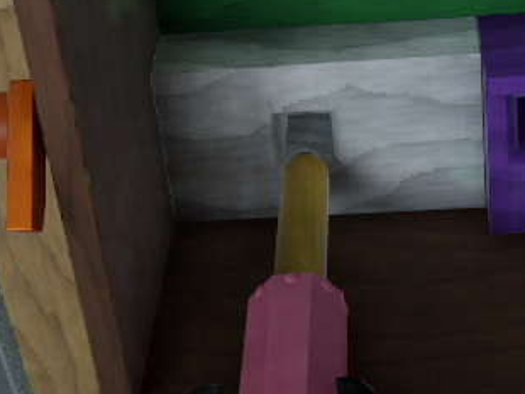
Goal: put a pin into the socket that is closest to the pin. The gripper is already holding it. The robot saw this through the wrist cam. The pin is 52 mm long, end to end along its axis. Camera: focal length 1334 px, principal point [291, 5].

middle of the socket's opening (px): [306, 140]
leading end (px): [306, 160]
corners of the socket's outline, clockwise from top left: [273, 116], [334, 113], [339, 163], [279, 166]
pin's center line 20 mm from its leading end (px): [301, 256]
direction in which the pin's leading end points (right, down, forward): [0.04, -0.49, 0.87]
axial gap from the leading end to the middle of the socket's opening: 1.5 mm
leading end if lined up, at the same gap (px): [306, 146]
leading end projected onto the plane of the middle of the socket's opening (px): [306, 154]
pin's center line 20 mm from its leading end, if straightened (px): [300, 255]
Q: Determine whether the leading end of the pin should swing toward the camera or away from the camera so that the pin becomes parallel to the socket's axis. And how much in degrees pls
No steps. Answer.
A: 1° away
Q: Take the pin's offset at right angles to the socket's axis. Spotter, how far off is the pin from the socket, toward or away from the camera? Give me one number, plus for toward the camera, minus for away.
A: -2.3 mm
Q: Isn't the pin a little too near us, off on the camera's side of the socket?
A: No
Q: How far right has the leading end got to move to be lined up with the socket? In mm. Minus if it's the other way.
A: -0.1
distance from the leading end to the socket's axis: 2.3 mm
